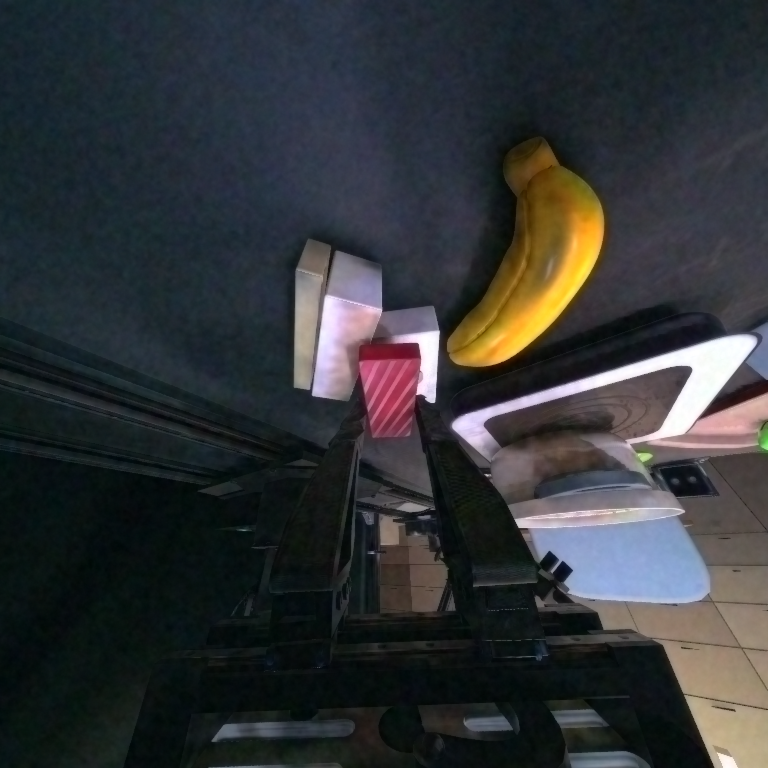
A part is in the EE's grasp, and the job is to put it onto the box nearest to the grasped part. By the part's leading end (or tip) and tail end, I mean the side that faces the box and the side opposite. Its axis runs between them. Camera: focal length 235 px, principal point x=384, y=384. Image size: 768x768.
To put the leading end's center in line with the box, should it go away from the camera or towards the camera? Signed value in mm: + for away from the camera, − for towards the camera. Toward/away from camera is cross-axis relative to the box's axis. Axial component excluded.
11.0
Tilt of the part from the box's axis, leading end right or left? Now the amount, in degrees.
1 degree left
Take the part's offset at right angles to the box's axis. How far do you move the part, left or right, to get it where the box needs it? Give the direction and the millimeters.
10.9 mm right
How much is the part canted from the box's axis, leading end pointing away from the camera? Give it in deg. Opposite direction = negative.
-1
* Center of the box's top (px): x=407, y=378
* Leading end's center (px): x=389, y=393
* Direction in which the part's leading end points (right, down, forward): [-0.03, -0.81, 0.58]
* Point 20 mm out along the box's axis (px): x=410, y=406
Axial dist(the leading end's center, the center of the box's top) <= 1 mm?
No
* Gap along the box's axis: 17.6 mm
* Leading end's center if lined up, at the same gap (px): x=410, y=402
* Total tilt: 1 degree
